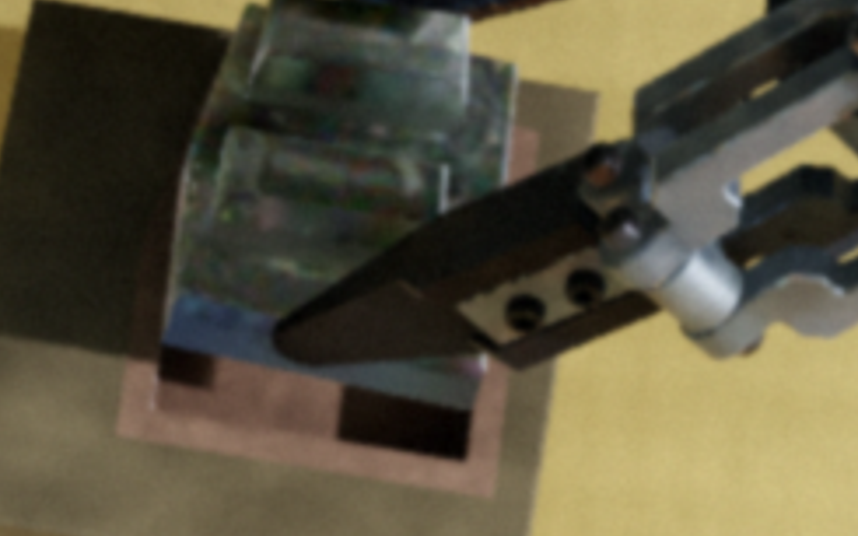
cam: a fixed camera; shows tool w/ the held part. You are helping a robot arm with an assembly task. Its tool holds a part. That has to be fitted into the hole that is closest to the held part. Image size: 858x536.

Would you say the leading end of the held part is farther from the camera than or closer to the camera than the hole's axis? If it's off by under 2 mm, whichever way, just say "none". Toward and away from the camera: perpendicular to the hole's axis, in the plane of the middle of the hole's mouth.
none
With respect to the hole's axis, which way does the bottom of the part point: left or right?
left
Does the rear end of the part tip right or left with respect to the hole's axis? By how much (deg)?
right, 6°
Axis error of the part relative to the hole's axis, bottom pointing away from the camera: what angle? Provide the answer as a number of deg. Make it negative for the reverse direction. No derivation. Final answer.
0
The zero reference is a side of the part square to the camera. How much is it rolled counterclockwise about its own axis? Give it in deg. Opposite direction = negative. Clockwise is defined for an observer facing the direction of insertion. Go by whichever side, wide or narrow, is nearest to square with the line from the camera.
6
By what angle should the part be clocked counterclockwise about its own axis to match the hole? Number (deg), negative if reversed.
-1
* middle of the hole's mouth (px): x=330, y=278
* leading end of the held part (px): x=335, y=225
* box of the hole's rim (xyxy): [151, 105, 505, 458]
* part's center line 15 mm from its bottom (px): x=356, y=158
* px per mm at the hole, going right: 7.4
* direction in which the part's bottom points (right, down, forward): [-0.26, 0.57, 0.78]
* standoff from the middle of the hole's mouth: 12 mm
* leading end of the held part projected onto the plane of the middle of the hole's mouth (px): x=328, y=279
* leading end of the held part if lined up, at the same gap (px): x=338, y=224
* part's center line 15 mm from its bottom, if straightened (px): x=345, y=156
